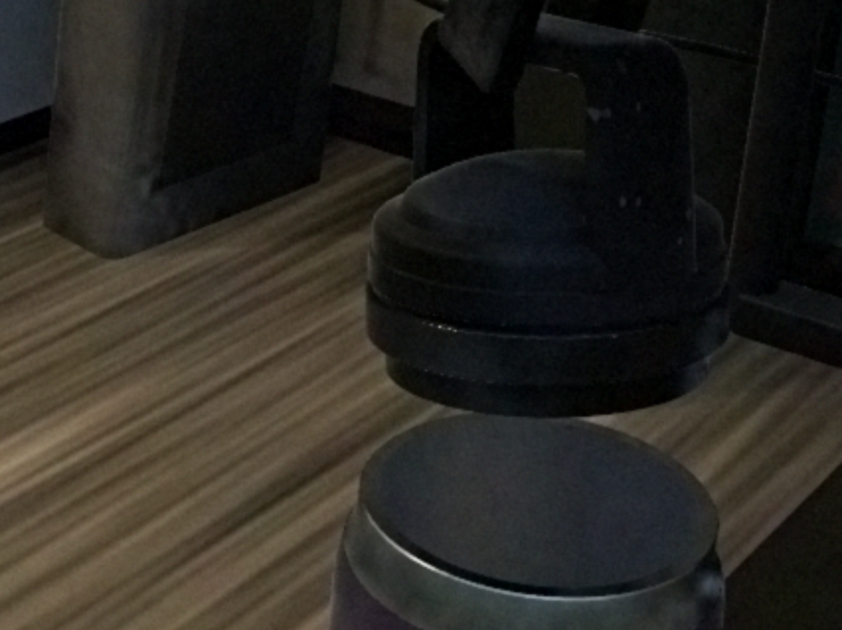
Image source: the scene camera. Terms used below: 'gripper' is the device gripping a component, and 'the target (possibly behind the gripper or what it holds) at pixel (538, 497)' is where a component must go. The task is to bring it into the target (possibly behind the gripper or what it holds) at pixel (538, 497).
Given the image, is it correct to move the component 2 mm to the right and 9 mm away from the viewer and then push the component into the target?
No. That move goes the wrong way. Swing the component's rear end 6 deg to the right and 8 deg toward the viewer, pivoting on its leading end. Shift the component 2 mm to the right and 9 mm toward the viewer. Then push it straight in.
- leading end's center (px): [546, 362]
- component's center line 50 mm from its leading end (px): [546, 135]
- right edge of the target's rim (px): [702, 519]
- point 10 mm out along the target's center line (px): [543, 456]
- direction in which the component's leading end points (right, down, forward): [0.01, 0.97, 0.24]
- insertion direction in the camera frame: [-0.08, 0.92, 0.38]
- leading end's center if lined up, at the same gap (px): [553, 382]
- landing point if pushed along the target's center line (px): [532, 476]
